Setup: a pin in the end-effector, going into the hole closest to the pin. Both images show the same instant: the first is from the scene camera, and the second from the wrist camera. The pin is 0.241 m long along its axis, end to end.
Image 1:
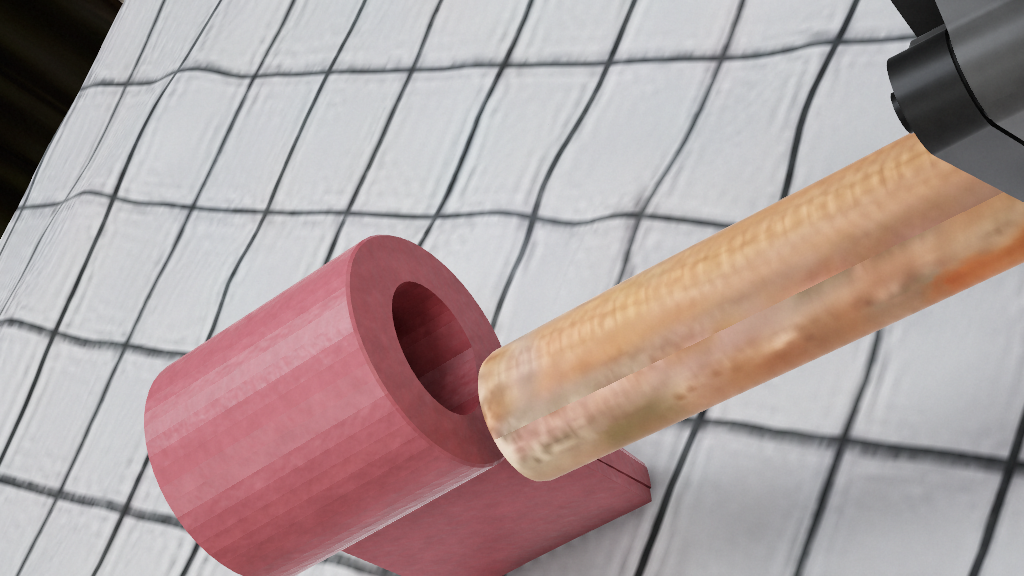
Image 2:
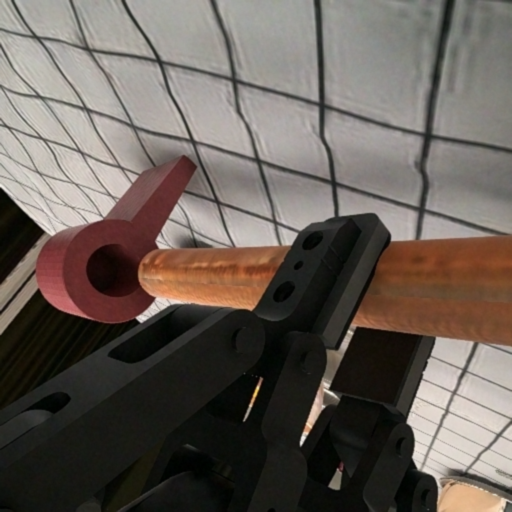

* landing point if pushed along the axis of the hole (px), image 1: (480, 439)
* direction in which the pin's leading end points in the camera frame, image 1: [-0.79, 0.42, 0.45]
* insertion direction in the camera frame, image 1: [-0.77, 0.47, 0.43]
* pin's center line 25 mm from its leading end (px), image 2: (187, 274)

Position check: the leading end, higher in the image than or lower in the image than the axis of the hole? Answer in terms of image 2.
lower
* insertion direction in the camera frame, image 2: [-0.58, 0.02, 0.82]

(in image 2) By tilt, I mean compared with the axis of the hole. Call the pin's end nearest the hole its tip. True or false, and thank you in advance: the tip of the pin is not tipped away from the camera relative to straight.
True

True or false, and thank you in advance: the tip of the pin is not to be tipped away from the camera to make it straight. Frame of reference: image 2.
False

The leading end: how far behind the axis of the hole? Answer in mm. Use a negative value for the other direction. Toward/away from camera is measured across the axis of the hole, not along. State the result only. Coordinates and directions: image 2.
19.2

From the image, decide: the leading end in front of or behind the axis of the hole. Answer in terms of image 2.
behind
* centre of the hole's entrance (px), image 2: (116, 270)
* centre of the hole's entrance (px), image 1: (437, 347)
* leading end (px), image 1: (514, 419)
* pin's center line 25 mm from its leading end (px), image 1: (624, 365)
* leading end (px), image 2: (161, 273)
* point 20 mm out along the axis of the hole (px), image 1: (519, 298)

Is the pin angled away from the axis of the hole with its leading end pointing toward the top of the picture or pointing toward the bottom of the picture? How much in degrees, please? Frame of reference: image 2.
1° up

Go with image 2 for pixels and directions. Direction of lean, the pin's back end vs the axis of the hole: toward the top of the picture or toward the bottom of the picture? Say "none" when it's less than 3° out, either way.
none
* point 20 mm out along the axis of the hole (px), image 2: (132, 271)
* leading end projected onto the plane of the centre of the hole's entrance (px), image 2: (154, 273)
